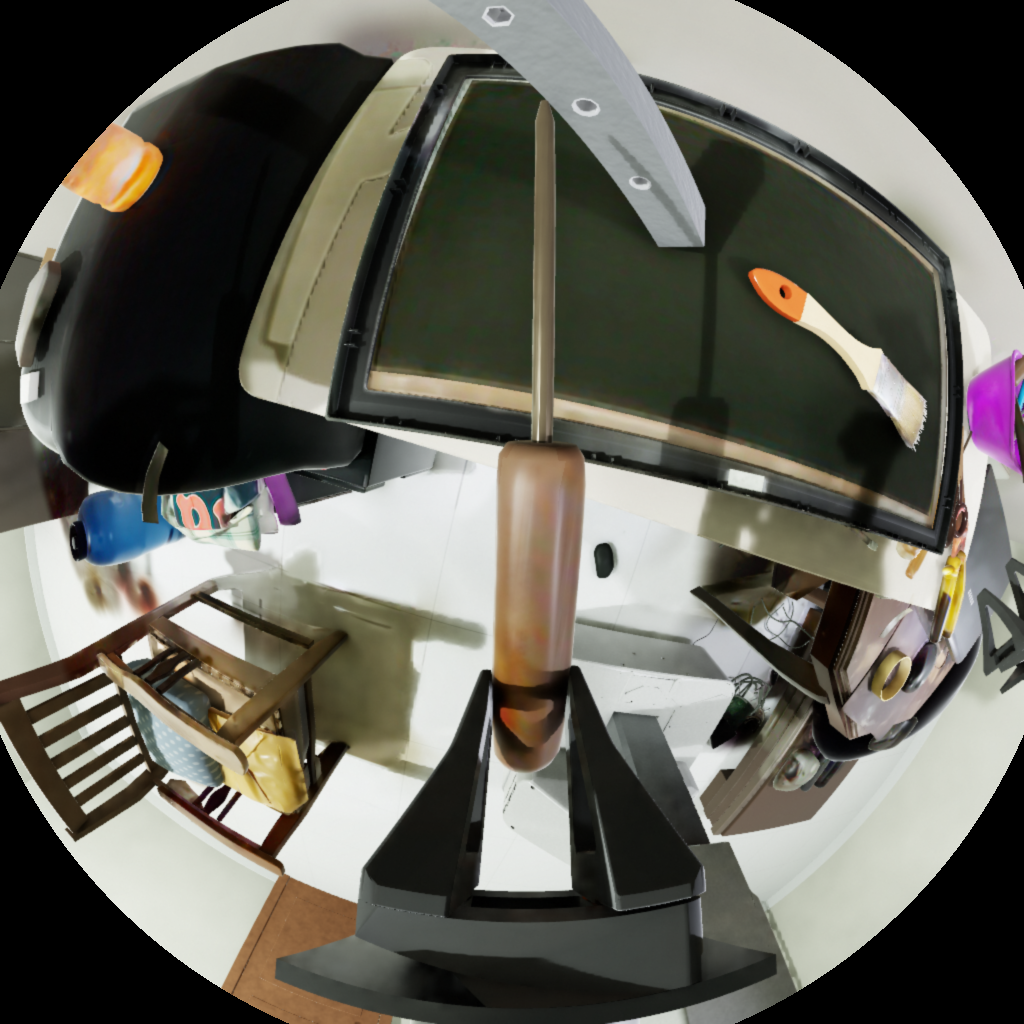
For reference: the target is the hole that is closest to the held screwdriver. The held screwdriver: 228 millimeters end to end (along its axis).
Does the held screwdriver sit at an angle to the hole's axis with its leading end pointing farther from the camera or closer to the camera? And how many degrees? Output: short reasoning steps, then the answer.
Leading end at (544, 102)
50 mm back along its center line: (545, 232)
If it were straight, that would be at (513, 218)
The difference has a component of 11.1 px farther from the camera
At about 1.96 px/mm, that's 11.1 / 1.96 = 5.7 mm
Its rear end leans asin(5.7 / 50) = 7° that way, so its leading end points closer to the camera
Answer: 7° closer

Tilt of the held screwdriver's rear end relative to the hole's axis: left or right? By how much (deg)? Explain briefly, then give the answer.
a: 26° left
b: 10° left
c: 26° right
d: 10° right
Leading end at (544, 102)
50 mm back along its center line: (545, 232)
If it were straight, that would be at (513, 218)
The difference has a component of 33.3 px right
At about 3.99 px/mm, that's 33.3 / 3.99 = 8.3 mm
Its rear end leans asin(8.3 / 50) = 10° that way, so its leading end points left
Answer: d

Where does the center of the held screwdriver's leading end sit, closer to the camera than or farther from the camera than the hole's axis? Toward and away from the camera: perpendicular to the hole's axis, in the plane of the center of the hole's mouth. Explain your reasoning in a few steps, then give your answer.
Leading end at (544, 102), hole at (585, 107)
Gap along the axis ≈ 12.8 mm
Pushed straight in, it lands at (550, 81)
Its miss has a component of 18.1 px closer to the camera
Scale that way ≈ 2.05 px/mm
Offset = 18.1 / 2.05 = 8.8 mm
Answer: Closer

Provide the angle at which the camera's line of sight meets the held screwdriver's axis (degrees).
46

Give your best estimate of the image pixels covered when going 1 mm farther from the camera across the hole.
2.0

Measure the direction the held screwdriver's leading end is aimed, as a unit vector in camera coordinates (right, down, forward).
[0.02, -0.96, -0.29]

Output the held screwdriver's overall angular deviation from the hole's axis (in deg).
12
